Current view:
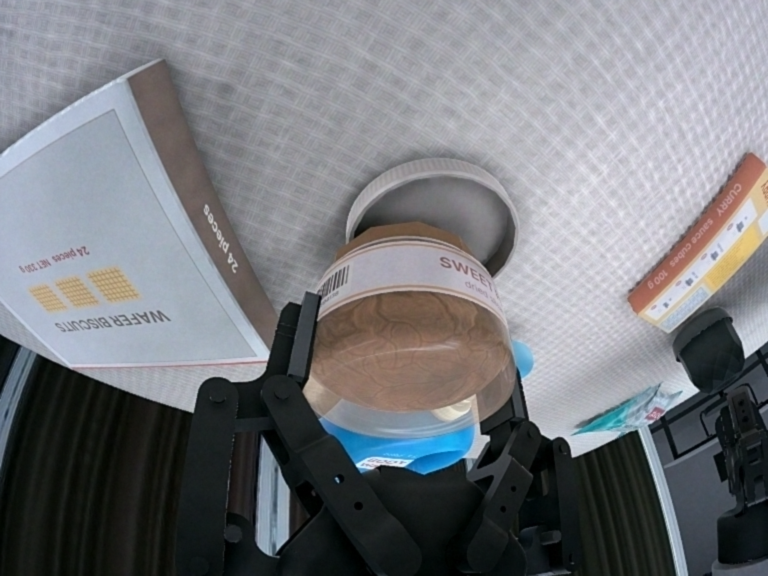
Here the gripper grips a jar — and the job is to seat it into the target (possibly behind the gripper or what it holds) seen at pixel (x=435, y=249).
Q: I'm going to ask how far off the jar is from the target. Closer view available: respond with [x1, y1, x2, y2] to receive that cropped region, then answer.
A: [220, 130, 580, 490]
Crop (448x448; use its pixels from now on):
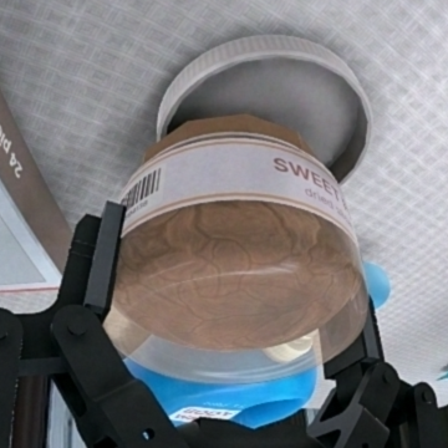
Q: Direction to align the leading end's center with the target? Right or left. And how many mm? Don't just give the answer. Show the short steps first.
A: Leading end at (230, 195), target at (268, 148)
Gap along the axis ≈ 5.6 mm
Pushed straight in, it lands at (228, 185)
Its miss has a component of 46.2 px left
Scale that way ≈ 2.59 px/mm
Offset = 46.2 / 2.59 = 17.8 mm
=> right, 17.8 mm
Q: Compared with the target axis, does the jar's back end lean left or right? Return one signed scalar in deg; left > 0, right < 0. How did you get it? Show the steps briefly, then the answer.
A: Leading end at (230, 195)
50 mm back along its center line: (235, 305)
If it were straight, that would be at (244, 309)
The difference has a component of 7.9 px left
At about 3.14 px/mm, that's 7.9 / 3.14 = 2.5 mm
Its back end leans asin(2.5 / 50) = 3° that way, so its leading end points right
=> 3
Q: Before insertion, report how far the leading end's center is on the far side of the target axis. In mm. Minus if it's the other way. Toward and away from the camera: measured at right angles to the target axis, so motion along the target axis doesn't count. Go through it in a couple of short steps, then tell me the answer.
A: Leading end at (230, 195), target at (268, 148)
Gap along the axis ≈ 5.6 mm
Pushed straight in, it lands at (228, 185)
Its miss has a component of 29.2 px away from the camera
Scale that way ≈ 1.85 px/mm
Offset = 29.2 / 1.85 = 15.8 mm
=> 15.8
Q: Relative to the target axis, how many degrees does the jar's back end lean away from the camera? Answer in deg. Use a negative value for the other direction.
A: -4
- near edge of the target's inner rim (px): (255, 59)
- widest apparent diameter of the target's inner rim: 205 px
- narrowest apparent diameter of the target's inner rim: 154 px
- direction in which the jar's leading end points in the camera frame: [0.01, -0.69, 0.72]
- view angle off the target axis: 43 deg
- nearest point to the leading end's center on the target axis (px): (271, 158)
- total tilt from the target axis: 5 deg
